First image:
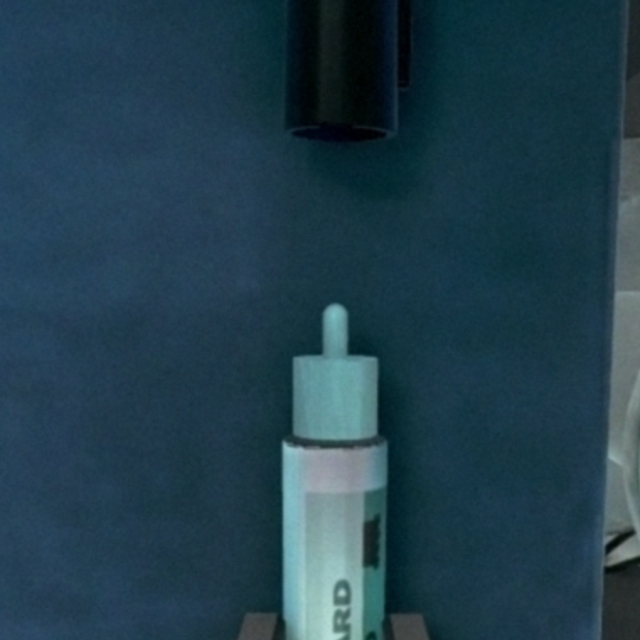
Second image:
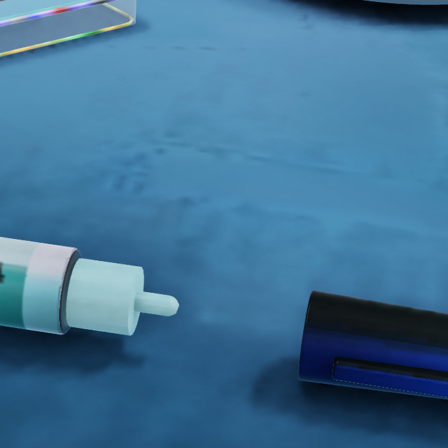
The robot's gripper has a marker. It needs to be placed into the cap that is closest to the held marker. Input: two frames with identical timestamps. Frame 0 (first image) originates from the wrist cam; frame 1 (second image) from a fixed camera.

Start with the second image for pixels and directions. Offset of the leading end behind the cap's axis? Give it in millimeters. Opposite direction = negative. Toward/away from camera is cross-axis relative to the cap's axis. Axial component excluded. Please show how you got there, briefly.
The second image: leading end at [178, 307], cap at [305, 334]
The first image: leading end at [335, 303], cap at [339, 134]
Let g be the gap along the axis, d the offset away from the second image's camera, and s the offset downward in the second image
s ≈ -1.5 mm
In the second image it looks 23.3 mm out along the axis: 1.0 g - 0.06 d = 23.3
In the first image it looks -0.4 mm across the axis (right is positive): -0.84 d + 0.54 s = -0.4
Solving: g = 23.3 mm, d = -0.5 mm
Final answer: -0.5
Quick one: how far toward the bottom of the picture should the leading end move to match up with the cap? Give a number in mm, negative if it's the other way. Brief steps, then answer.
Leading end at [178, 307], cap at [305, 334]
Gap along the axis ≈ 23.3 mm
Pushed straight in, it lands at [306, 326]
Its miss has a component of 8.2 px toward the top of the picture
Scale that way ≈ 5.61 px/mm
Offset = 8.2 / 5.61 = 1.5 mm
Final answer: 1.5
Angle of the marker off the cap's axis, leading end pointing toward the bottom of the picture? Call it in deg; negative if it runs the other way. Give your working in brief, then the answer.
Leading end at [178, 307]
20 mm back along its center line: [70, 291]
If it were straight, that would be at [70, 291]
The difference has a component of 0.3 px toward the bottom of the picture
At about 5.52 px/mm, that's 0.3 / 5.52 = 0.1 mm
Its rear end leans asin(0.1 / 20) = 0° that way
Final answer: 0
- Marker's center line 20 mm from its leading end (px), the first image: [335, 439]
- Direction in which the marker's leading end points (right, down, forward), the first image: [0.00, -0.97, -0.25]
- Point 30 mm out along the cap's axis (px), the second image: [141, 310]
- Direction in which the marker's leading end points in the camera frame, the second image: [0.99, 0.14, -0.09]
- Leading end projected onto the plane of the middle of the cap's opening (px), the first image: [337, 132]
